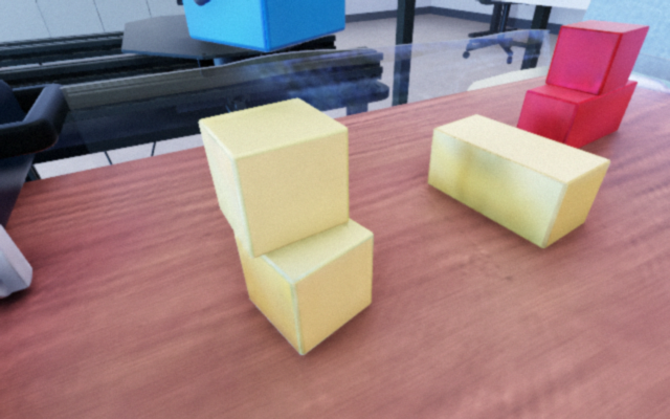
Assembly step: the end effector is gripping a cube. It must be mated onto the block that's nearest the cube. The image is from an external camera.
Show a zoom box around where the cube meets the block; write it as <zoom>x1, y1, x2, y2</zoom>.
<zoom>140, 0, 410, 270</zoom>
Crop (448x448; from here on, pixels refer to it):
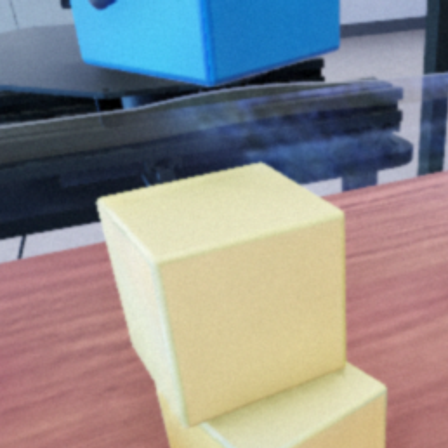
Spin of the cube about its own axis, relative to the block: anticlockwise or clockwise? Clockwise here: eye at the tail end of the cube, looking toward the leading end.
anticlockwise
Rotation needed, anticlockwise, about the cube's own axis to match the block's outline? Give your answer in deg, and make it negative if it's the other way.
-22
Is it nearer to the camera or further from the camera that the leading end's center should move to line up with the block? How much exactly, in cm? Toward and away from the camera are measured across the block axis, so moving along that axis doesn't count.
nearer, 1.38 cm
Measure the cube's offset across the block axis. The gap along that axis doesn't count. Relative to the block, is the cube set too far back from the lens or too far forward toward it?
Too far back from the lens, 13.8 mm.
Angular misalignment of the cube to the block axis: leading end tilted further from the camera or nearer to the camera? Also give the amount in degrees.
further, 2°
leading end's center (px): (214, 57)
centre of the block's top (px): (216, 203)
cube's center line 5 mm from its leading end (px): (210, 22)
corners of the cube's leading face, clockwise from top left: (79, 64), (216, 35), (342, 51), (212, 89)
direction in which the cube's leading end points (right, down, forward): [0.01, 0.81, 0.59]
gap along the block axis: 1.85 cm
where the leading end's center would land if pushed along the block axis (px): (228, 172)
